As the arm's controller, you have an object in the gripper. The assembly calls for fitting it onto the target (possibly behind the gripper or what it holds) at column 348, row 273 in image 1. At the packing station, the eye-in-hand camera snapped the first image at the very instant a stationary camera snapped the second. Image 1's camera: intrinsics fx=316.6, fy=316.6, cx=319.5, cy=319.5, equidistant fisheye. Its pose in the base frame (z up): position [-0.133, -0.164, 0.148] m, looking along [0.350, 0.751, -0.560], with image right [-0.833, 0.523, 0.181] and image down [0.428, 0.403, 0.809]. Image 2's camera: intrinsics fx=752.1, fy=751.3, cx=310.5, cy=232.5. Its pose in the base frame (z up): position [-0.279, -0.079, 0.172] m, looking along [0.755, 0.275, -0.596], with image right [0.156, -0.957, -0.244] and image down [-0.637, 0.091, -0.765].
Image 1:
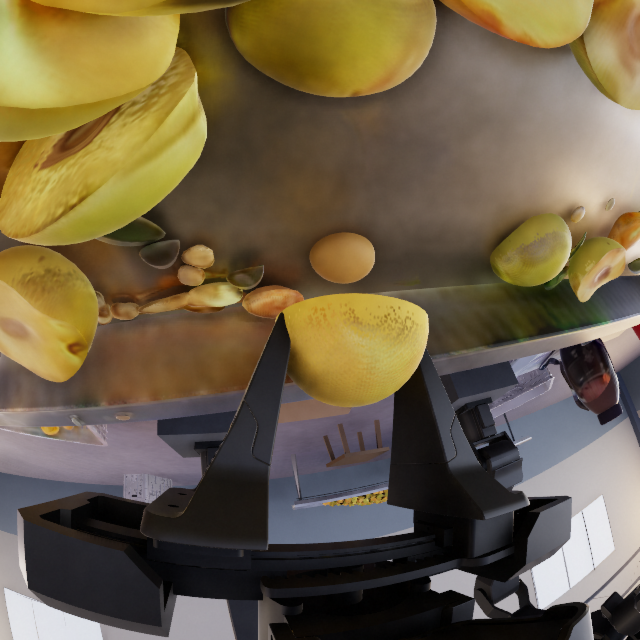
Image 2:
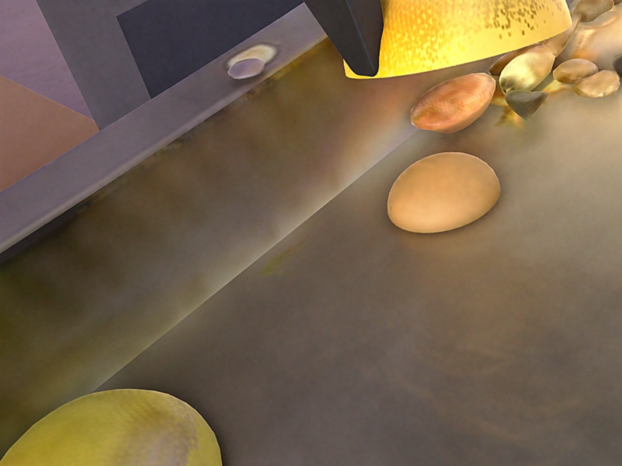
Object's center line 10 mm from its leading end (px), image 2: (443, 11)
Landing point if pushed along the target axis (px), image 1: (334, 267)
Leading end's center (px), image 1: (352, 327)
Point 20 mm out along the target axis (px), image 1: (360, 308)
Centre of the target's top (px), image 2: (437, 164)
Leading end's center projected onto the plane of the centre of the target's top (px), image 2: (466, 155)

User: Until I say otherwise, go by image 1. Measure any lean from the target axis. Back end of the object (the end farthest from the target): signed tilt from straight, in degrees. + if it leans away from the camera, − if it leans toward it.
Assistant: 9.8°

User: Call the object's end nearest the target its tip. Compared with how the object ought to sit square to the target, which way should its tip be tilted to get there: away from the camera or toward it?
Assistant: Away from the camera
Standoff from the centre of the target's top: 32.1 mm
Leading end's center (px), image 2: (450, 50)

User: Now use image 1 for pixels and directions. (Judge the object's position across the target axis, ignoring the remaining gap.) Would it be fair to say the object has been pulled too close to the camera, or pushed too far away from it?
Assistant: pulled
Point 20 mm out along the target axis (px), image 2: (426, 102)
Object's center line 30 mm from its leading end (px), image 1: (349, 406)

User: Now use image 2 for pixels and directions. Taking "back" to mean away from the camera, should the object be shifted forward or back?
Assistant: forward

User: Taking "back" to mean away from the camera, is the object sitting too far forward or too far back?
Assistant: too far back
